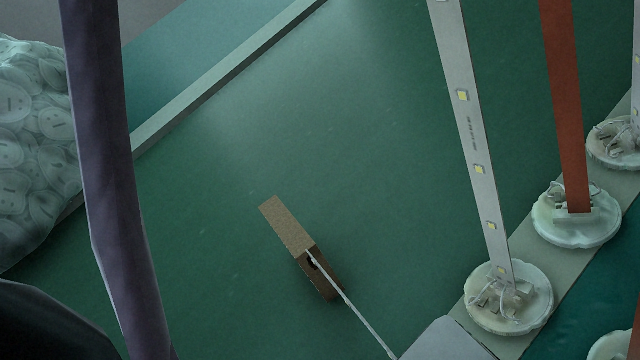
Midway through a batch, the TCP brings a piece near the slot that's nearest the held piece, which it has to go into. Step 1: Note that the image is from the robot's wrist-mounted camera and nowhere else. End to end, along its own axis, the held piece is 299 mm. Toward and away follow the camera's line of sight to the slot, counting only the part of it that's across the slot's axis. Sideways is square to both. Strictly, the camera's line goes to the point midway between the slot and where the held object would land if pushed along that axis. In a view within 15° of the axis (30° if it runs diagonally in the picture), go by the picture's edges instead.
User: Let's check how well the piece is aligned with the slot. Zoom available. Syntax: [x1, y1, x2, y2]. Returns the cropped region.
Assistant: [280, 220, 380, 320]
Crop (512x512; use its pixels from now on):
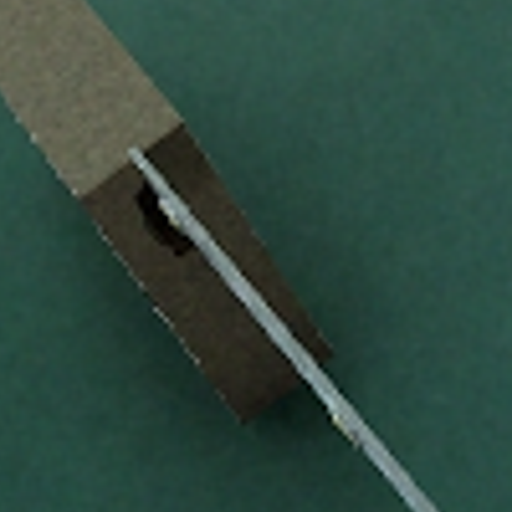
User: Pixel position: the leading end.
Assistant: [149, 175]
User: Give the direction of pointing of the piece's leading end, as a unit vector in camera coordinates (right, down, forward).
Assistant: [-0.46, -0.47, 0.75]
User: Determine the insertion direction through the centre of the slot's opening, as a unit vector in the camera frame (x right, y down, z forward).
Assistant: [-0.47, -0.46, 0.76]
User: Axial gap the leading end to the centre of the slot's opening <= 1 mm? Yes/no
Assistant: Yes
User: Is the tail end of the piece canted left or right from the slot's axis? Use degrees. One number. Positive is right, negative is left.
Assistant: 0
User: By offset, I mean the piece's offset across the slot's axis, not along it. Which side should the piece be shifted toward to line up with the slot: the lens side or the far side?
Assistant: the far side
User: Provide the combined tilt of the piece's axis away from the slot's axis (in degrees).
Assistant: 1°
